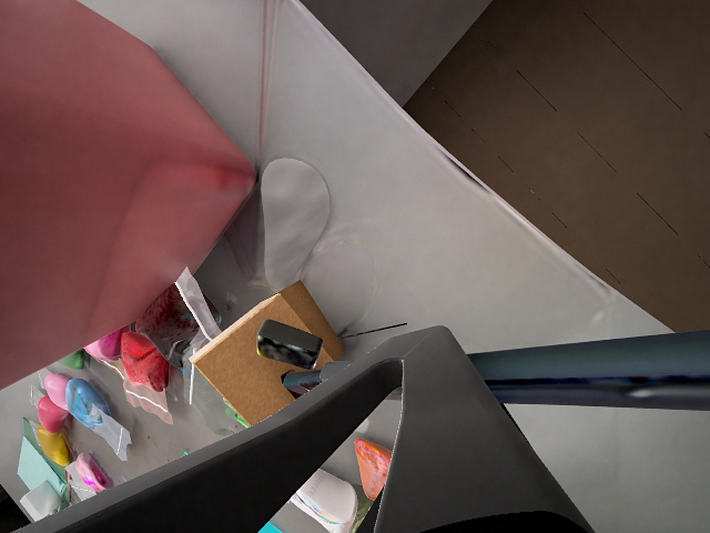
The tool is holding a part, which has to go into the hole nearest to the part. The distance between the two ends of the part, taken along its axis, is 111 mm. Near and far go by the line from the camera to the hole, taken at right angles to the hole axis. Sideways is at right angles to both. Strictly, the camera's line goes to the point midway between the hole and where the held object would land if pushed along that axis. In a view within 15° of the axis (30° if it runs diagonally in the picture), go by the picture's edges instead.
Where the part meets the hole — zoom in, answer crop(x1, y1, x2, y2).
crop(210, 320, 330, 440)
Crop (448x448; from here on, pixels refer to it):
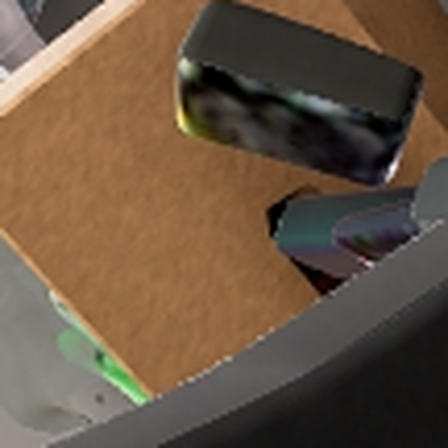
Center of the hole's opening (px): [325, 248]
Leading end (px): [328, 244]
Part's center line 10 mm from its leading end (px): [380, 242]
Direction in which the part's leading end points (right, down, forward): [-0.66, 0.31, 0.68]
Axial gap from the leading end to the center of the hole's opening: 1 mm
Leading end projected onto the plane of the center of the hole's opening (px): [323, 242]
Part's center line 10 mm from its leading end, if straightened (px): [365, 256]
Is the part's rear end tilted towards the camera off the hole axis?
No
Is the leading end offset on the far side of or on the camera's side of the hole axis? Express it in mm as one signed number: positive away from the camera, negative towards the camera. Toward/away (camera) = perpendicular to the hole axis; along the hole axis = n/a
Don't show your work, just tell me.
0
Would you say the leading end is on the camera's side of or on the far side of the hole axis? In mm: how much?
0 mm
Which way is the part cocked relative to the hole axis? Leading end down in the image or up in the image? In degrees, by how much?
Down, 9°
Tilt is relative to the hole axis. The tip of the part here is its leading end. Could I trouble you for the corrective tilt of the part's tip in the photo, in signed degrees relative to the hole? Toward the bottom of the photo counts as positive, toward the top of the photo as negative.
-9°
